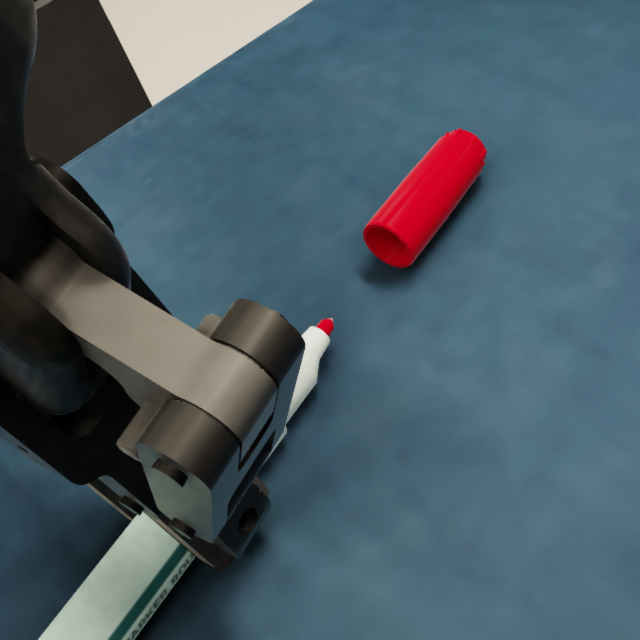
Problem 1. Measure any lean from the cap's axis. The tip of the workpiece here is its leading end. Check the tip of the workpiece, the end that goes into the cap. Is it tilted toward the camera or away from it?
Away from it
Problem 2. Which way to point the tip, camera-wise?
Toward the camera.
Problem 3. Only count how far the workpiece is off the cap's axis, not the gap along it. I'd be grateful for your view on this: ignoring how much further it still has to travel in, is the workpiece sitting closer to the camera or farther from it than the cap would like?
farther
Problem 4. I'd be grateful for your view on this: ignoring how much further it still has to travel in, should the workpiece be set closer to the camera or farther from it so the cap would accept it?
closer
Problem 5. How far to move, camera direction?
2.0 mm toward the camera.
